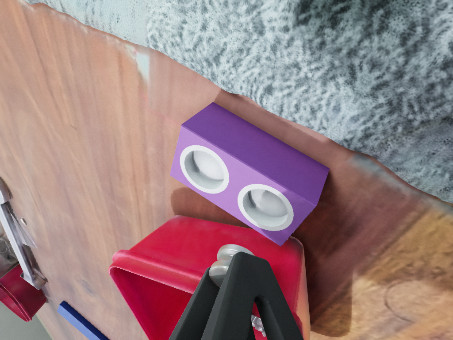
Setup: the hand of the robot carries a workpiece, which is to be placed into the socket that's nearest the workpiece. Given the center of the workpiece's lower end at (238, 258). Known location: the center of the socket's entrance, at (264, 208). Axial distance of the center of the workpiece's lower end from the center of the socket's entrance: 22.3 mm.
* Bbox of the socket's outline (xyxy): [242, 188, 287, 226]
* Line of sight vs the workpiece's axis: 57 degrees
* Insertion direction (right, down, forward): [0.45, -0.52, 0.72]
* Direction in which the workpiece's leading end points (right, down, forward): [0.36, -0.57, 0.74]
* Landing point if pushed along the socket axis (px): (259, 221)

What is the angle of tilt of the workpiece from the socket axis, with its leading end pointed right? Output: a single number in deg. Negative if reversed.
-6

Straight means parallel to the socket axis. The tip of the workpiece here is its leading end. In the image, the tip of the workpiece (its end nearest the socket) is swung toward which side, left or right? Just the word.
left

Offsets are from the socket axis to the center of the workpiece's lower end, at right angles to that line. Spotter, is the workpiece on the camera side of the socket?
No

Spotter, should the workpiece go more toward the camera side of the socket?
Yes
